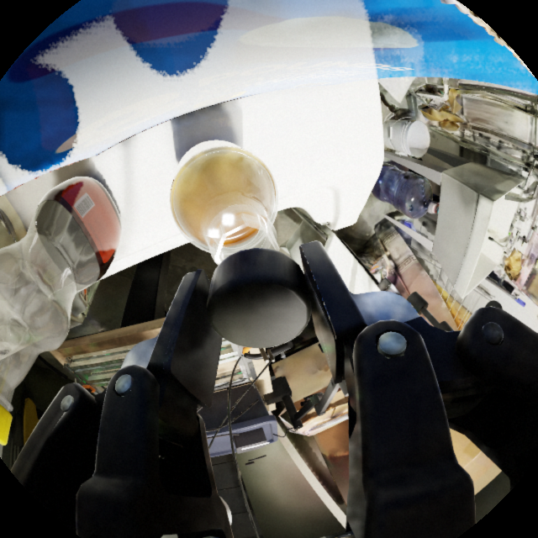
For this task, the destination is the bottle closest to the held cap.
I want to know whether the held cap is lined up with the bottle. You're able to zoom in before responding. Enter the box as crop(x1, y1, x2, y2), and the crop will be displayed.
crop(190, 180, 350, 340)
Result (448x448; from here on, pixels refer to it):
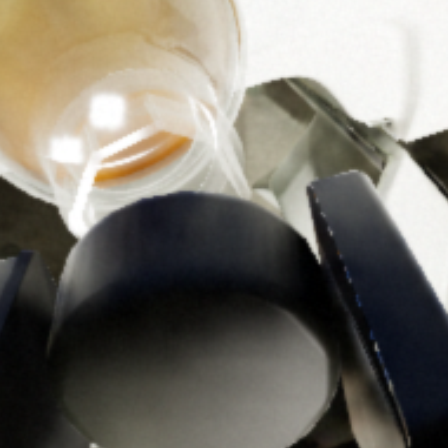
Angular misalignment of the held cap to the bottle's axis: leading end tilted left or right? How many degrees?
14° right
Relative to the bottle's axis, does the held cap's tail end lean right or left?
Left
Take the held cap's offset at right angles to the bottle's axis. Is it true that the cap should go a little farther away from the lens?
No
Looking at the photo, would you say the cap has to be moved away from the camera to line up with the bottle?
No
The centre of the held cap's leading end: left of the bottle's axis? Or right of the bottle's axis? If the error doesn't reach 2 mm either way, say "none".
none
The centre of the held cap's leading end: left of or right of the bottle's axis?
Left
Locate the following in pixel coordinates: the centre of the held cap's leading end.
(192, 305)
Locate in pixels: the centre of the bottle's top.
(162, 206)
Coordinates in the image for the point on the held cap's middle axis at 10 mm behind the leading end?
(193, 370)
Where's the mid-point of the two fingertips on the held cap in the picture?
(189, 279)
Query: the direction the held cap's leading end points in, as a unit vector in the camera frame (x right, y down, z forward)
[-0.04, -0.58, 0.81]
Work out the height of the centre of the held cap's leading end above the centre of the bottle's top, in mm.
17.1
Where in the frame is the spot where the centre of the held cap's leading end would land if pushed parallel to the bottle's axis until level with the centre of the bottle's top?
(158, 225)
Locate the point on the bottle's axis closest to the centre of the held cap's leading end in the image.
(197, 284)
